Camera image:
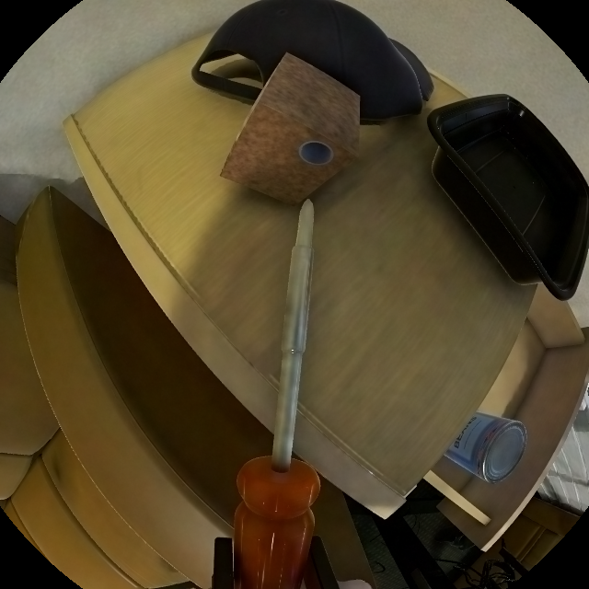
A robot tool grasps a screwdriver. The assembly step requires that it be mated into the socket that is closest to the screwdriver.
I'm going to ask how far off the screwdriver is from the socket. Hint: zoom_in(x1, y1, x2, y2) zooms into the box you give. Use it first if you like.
zoom_in(210, 90, 400, 280)
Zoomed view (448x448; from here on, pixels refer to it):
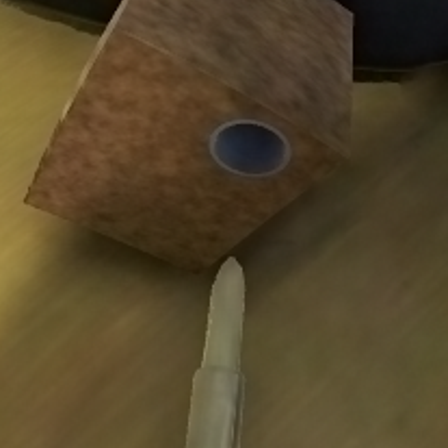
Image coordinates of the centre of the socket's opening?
(249, 149)
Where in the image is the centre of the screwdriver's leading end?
(231, 258)
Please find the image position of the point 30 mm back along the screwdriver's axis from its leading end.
(214, 428)
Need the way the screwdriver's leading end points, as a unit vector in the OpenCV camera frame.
[0.10, -0.97, 0.22]
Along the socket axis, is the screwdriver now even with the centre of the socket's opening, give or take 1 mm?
no
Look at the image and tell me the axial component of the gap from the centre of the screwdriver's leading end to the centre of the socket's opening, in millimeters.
24.5 mm
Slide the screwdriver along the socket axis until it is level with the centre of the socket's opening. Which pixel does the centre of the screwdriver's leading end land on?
(249, 157)
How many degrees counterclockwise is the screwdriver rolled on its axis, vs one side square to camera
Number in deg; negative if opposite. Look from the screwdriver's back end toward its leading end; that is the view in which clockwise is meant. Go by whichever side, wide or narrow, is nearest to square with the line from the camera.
-14
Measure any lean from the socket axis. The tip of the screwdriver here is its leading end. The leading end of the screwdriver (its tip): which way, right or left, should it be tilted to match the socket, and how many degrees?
Right, 4°
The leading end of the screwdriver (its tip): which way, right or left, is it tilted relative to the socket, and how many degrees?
Left, 4°
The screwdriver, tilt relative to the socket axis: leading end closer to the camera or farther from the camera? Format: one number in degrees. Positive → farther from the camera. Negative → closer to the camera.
0
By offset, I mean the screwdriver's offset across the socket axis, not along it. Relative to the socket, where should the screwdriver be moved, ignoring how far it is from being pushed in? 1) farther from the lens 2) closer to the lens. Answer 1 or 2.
2
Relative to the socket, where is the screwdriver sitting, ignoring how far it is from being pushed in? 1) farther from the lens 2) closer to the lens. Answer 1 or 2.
1
